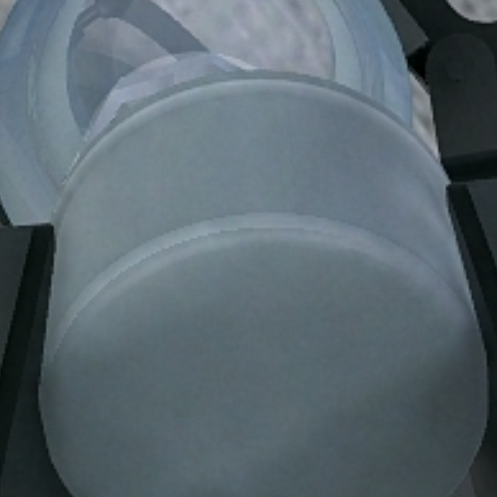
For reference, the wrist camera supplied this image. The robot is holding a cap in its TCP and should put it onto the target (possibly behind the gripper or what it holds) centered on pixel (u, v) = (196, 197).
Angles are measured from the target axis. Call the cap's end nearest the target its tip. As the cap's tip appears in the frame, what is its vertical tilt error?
Tip tilted up

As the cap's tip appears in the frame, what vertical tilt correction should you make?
Tip tilted down
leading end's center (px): (255, 259)
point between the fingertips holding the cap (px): (263, 341)
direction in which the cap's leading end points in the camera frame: [-0.03, -0.56, 0.83]

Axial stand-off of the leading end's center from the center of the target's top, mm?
Hard to tell when looking along the axis: probably 26 to 43 mm. A side view would help.
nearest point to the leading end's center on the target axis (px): (193, 259)
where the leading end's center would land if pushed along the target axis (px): (246, 197)
